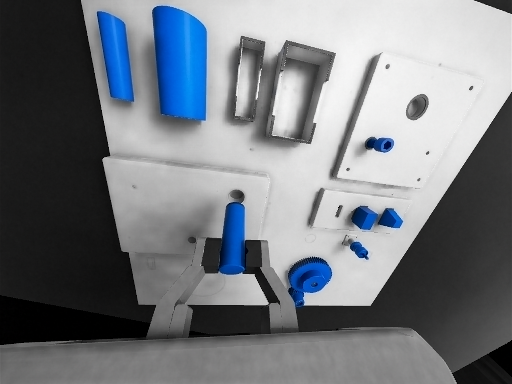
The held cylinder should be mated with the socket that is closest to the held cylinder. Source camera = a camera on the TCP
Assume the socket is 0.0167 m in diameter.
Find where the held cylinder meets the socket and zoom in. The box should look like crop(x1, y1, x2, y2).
crop(170, 170, 320, 320)
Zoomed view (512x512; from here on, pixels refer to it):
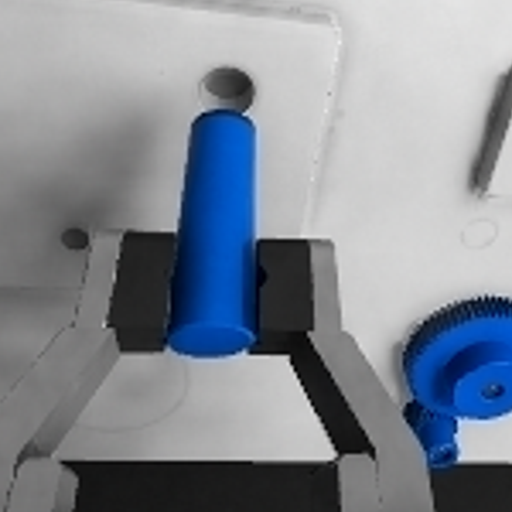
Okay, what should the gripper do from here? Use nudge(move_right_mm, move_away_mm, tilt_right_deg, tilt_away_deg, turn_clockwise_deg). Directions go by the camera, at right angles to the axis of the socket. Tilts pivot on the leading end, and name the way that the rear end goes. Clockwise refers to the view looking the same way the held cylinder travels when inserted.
nudge(0.2, 4.8, 0, -21, 0)
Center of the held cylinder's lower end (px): [223, 129]
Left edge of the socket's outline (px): [197, 91]
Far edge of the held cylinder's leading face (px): [222, 150]
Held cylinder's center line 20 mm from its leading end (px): [218, 200]
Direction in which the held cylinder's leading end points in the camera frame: [-0.05, -0.69, 0.72]
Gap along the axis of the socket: 31.7 mm
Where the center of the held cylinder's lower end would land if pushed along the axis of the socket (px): [226, 78]
